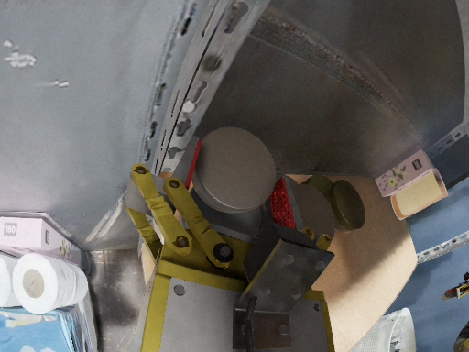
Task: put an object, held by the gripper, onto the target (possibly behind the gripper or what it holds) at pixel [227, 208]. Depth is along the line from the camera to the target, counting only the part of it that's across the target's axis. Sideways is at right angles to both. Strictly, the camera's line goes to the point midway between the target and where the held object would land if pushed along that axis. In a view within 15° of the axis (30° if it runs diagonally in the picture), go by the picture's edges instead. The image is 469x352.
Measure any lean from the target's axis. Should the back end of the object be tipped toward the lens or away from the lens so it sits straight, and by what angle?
Away from the lens, 10°

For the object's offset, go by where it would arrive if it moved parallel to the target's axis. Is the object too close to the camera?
No.

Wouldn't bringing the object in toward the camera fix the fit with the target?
Yes

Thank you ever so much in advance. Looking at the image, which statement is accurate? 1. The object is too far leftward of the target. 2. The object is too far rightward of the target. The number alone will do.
1
